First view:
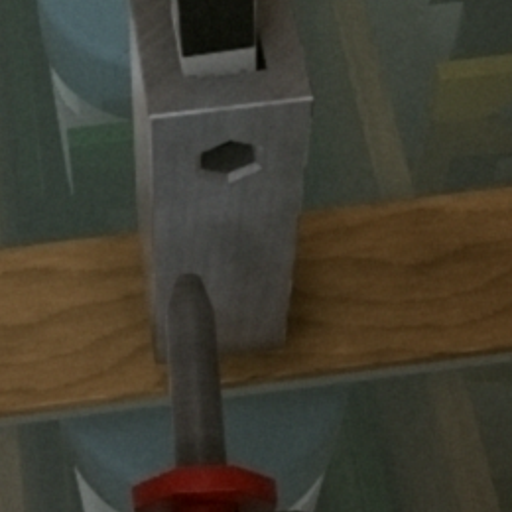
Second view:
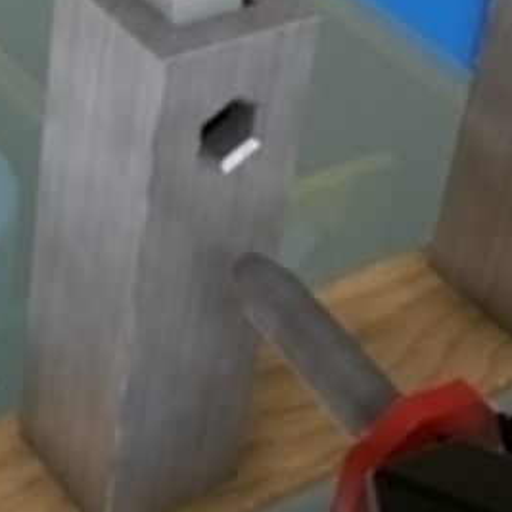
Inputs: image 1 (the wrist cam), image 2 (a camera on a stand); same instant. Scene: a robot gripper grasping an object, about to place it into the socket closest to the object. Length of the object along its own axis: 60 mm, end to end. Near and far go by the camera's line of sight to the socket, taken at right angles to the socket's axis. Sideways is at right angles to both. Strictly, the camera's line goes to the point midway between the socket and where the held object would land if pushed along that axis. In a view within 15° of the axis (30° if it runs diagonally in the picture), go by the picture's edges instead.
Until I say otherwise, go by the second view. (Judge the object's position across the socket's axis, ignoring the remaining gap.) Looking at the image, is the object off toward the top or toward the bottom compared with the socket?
It's off toward the bottom of the image.
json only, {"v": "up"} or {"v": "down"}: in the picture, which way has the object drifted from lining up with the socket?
{"v": "down"}
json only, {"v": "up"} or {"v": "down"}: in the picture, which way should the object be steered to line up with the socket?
{"v": "up"}
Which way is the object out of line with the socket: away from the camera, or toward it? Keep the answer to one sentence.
It is out of line toward the camera.
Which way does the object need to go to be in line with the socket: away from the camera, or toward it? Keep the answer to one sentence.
It needs to go away from the camera.
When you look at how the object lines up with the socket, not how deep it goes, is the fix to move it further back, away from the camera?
Yes
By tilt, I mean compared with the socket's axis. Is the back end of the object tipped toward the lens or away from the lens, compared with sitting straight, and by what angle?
Toward the lens, 2°
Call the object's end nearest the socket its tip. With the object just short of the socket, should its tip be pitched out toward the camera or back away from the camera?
Out toward the camera
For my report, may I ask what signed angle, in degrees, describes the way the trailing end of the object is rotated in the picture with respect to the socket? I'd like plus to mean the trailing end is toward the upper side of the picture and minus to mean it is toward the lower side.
-4°
